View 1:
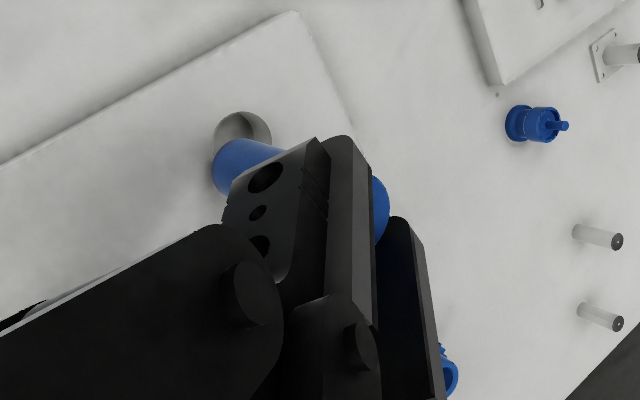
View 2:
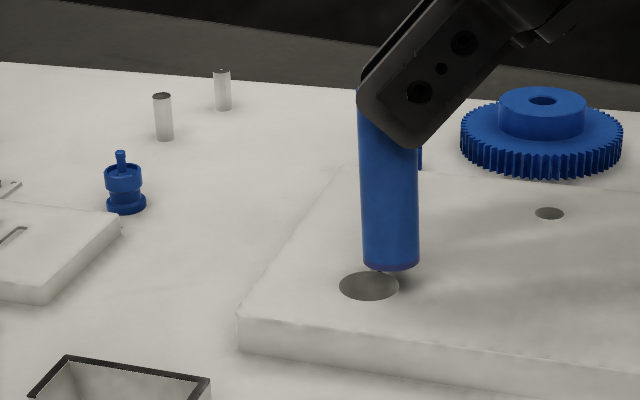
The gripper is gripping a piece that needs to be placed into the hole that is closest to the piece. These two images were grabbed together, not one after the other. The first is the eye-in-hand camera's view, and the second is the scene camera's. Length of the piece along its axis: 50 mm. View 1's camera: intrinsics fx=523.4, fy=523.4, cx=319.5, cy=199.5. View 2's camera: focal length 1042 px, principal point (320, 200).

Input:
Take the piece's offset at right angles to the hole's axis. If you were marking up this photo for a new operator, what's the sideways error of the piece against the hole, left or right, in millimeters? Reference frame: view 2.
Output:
Right, 6.4 mm
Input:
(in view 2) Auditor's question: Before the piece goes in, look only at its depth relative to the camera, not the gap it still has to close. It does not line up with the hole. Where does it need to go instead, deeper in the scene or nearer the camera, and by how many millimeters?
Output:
Nearer the camera, 2.1 mm
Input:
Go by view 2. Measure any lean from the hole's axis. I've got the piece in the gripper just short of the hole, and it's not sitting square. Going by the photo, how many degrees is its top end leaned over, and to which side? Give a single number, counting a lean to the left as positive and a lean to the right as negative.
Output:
2°
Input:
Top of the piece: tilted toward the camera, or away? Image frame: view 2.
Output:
Away
